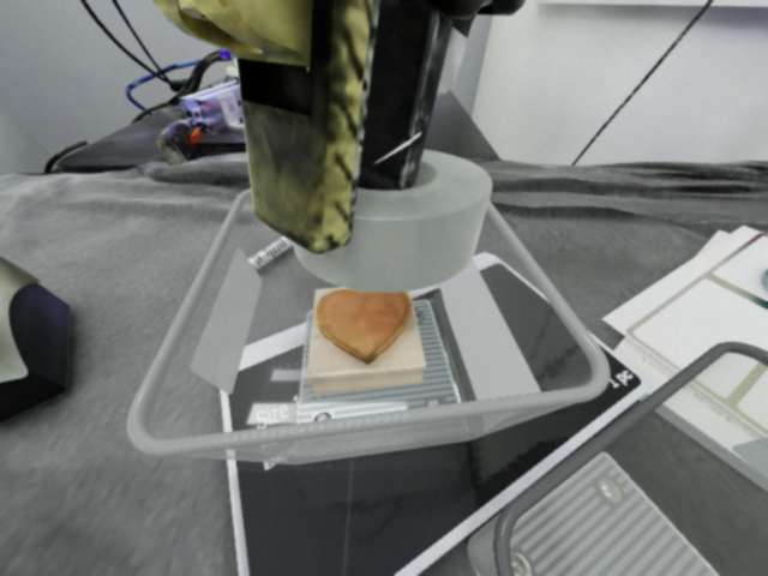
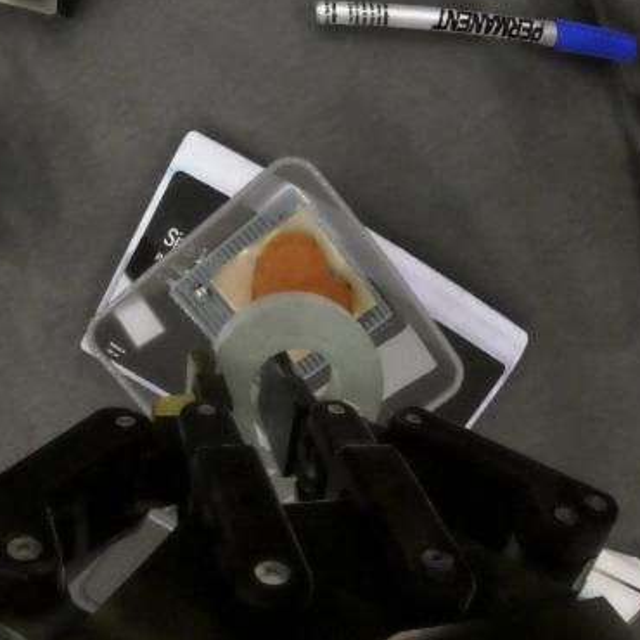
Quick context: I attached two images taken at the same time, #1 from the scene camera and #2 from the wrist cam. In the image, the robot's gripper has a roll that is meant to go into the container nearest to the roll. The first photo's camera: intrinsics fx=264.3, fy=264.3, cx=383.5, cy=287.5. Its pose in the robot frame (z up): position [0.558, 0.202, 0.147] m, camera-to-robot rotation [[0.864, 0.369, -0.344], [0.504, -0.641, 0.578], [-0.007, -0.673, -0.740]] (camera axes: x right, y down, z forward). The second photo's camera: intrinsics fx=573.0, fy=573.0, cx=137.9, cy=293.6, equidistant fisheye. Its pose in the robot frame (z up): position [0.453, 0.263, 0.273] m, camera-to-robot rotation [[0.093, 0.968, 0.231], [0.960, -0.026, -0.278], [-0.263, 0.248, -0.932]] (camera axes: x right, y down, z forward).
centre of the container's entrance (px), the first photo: (367, 251)
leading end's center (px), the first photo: (384, 235)
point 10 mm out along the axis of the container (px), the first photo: (365, 224)
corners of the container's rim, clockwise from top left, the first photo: (245, 187), (466, 174), (618, 382), (118, 446)
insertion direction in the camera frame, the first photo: [0.01, 0.67, 0.74]
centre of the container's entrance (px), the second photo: (274, 359)
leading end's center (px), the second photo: (290, 371)
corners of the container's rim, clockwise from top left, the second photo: (82, 334), (294, 152), (466, 380), (249, 521)
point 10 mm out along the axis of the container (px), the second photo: (273, 370)
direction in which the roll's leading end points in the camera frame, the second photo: [0.16, -0.20, 0.97]
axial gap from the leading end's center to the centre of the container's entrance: 3.8 mm
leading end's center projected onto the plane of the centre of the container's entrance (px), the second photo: (290, 367)
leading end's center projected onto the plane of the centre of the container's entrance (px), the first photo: (384, 244)

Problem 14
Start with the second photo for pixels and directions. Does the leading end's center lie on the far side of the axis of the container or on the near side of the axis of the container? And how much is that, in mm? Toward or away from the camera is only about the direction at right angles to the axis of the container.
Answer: far side, 2.5 mm

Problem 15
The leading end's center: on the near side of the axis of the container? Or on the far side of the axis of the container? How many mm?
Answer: far side, 2.5 mm

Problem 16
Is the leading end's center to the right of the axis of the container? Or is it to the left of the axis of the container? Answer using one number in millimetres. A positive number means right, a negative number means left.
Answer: 5.8

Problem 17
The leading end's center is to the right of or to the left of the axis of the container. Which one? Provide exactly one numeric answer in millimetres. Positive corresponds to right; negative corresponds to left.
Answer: 5.8

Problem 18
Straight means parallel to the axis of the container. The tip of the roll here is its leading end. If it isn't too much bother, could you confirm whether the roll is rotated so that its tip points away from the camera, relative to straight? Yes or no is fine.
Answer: Yes

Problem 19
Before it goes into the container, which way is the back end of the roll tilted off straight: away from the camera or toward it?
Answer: The back end is tilted 3.2° toward the camera.

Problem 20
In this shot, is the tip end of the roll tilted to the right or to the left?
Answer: It's tilted to the left.

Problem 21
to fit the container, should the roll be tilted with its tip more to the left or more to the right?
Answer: right

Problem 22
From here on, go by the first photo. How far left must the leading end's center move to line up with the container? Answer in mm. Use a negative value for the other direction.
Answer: 5.5

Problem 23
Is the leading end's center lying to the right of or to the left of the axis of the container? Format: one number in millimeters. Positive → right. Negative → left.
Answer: 5.5
